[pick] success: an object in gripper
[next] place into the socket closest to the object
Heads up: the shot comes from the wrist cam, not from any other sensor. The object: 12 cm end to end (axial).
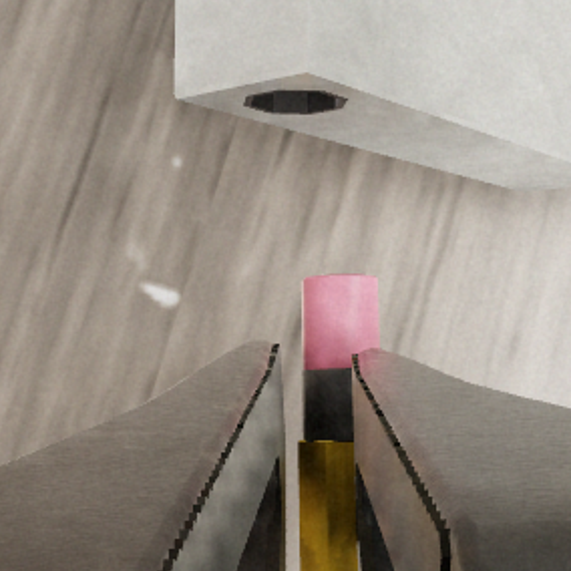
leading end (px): (339, 277)
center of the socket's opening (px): (295, 102)
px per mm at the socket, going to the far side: 2.5
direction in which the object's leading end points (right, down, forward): [-0.03, -0.98, 0.17]
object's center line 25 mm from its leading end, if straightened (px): (341, 531)
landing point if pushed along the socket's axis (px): (337, 120)
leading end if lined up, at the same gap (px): (295, 270)
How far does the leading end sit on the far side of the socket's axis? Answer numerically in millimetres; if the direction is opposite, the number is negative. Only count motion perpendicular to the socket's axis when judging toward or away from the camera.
7.9
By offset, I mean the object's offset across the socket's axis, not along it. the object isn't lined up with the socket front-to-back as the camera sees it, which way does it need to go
forward, toward the camera
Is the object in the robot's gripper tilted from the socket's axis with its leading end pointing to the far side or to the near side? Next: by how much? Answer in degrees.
far side, 1 degree
